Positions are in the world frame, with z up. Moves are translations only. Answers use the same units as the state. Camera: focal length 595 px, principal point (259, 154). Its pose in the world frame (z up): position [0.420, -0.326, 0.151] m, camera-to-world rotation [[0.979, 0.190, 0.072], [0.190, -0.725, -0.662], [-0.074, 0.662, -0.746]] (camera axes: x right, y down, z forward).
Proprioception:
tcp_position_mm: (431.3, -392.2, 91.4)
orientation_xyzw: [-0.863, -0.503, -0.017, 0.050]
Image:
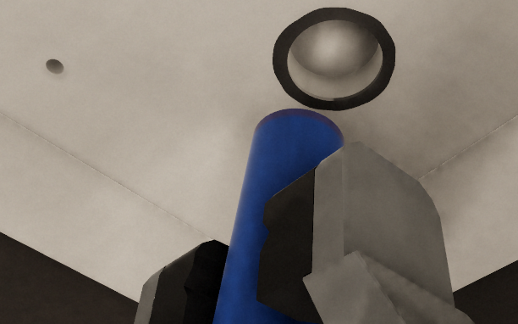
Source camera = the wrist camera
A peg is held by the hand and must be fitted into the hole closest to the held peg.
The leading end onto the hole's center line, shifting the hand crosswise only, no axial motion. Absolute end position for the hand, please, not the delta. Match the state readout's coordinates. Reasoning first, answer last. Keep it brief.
Now at (431.3, -392.2, 91.4)
Move by (4.1, 9.4, 0.0)
x: 431.3 + 4.1 = 435.4
y: -392.2 + 9.4 = -382.8
z: 91.4 + 0.0 = 91.4
=> (435.4, -382.8, 91.4)
